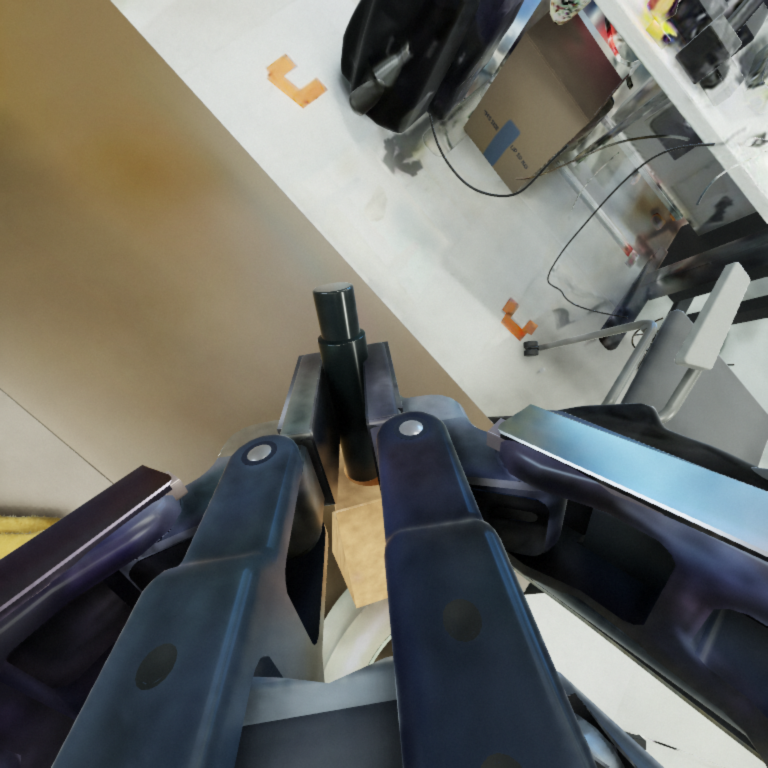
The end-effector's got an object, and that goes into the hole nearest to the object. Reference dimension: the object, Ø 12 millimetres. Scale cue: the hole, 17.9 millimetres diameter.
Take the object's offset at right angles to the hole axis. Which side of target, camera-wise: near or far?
Near.
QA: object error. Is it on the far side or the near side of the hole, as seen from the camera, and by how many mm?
Near side, 2 mm
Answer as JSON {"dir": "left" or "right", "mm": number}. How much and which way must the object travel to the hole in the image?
{"dir": "right", "mm": 2}
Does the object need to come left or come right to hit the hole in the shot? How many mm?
Right, 2 mm
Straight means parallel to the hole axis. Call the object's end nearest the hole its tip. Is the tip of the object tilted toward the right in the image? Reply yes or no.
yes
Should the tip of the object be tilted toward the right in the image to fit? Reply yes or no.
no
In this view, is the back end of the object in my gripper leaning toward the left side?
Yes
